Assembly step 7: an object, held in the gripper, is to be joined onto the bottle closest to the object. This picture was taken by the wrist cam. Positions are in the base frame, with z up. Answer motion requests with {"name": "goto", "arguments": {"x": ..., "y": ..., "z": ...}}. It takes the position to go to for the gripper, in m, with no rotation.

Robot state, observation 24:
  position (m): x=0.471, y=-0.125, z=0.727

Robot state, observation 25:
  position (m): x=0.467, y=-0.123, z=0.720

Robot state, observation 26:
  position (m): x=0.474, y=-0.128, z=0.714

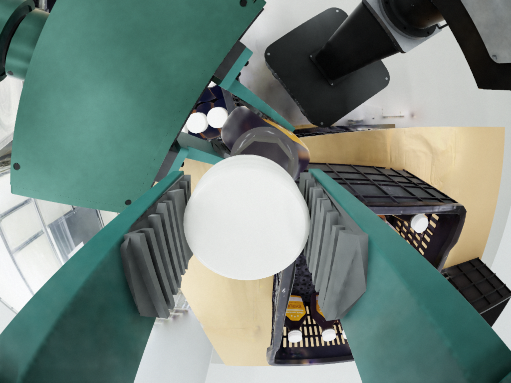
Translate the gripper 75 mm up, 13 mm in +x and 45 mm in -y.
{"name": "goto", "arguments": {"x": 0.487, "y": -0.173, "z": 0.789}}
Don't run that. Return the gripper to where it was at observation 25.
{"name": "goto", "arguments": {"x": 0.467, "y": -0.123, "z": 0.720}}
